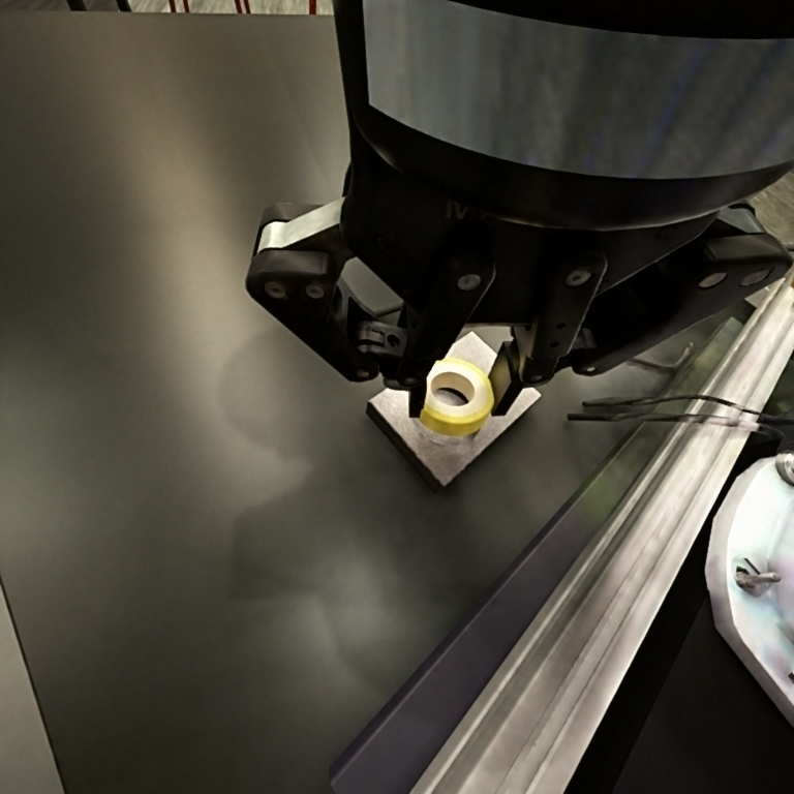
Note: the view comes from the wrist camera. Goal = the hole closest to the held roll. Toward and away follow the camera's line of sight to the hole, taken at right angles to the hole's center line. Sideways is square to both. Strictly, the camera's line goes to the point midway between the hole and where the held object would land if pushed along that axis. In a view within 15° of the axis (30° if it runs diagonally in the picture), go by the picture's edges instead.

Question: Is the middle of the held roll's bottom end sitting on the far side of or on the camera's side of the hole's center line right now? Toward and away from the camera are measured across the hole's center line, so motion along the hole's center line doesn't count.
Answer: camera's side
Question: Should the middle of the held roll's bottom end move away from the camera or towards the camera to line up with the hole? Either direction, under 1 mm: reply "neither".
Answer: away
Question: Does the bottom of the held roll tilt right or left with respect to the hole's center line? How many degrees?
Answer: right, 8 degrees
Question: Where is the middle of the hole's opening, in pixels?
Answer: (445, 411)
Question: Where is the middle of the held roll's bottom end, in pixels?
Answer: (448, 403)
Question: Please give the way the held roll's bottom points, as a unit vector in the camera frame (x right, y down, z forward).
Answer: [-0.02, 0.53, 0.85]
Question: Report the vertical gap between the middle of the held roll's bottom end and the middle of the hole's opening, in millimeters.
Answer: 16.0 mm
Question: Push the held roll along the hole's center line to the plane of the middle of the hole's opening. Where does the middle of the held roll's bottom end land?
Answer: (440, 415)
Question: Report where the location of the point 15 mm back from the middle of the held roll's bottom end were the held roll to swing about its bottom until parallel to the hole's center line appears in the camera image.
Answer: (457, 390)
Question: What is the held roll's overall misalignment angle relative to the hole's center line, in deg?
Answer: 9 degrees
